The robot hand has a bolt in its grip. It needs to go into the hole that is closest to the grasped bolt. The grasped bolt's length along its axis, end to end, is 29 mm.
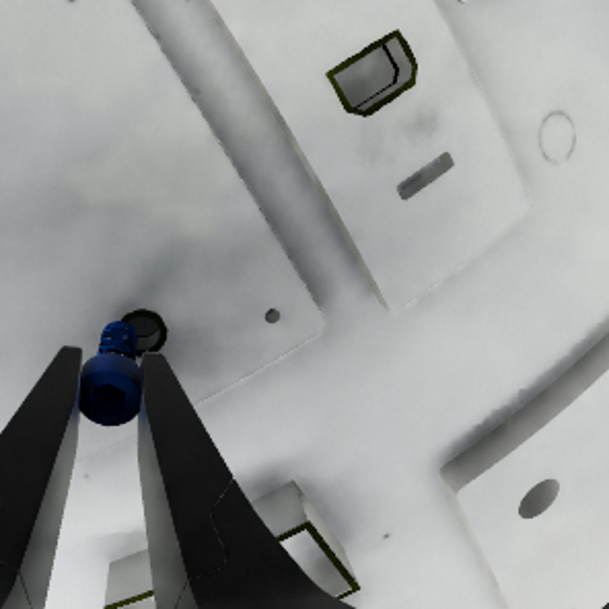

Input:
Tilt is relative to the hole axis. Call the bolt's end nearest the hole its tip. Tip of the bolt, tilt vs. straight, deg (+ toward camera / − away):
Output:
4°
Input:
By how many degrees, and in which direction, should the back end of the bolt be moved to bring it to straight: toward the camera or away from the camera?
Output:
4°, toward the camera
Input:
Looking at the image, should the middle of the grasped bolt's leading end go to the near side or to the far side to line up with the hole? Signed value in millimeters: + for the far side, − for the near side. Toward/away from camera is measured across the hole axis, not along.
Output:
0.5
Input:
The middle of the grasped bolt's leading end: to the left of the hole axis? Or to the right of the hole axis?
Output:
left
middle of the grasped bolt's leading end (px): (119, 335)
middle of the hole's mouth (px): (141, 333)
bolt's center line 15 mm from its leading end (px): (114, 366)
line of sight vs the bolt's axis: 26 degrees
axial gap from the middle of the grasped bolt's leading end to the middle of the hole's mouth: 4.5 mm
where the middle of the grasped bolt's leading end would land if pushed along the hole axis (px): (121, 328)
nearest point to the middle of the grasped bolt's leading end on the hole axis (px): (141, 340)
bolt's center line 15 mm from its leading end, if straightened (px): (114, 362)
